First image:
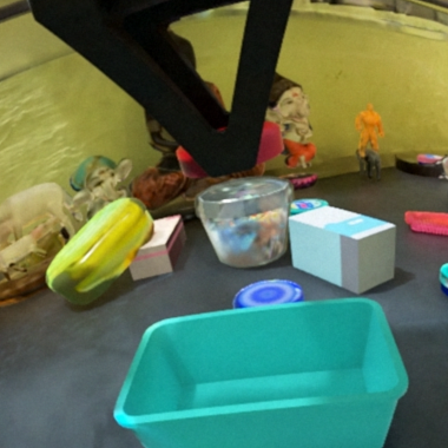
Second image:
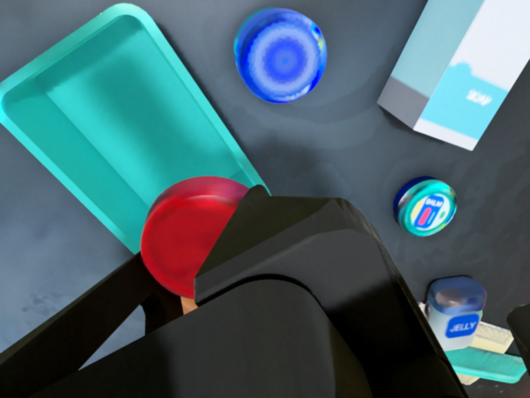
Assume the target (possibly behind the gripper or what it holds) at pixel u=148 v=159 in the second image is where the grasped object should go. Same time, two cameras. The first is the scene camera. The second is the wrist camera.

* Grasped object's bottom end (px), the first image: [233, 159]
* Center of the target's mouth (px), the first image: [256, 350]
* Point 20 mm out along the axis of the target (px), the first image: [248, 306]
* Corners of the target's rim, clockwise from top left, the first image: [154, 326], [371, 301], [402, 390], [118, 419]
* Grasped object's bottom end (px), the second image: [209, 231]
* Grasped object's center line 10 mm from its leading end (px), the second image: [208, 252]
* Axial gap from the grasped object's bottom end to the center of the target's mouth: 71.0 mm
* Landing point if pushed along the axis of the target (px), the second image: [187, 136]
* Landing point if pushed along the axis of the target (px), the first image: [260, 324]
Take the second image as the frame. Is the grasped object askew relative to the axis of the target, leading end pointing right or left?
Right
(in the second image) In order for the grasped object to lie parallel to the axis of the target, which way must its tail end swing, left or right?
Right
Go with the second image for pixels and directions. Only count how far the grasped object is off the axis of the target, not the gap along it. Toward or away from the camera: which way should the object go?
Away from the camera
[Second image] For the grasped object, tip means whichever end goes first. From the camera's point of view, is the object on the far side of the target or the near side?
The near side
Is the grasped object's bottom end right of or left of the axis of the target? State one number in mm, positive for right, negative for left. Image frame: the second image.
16.8
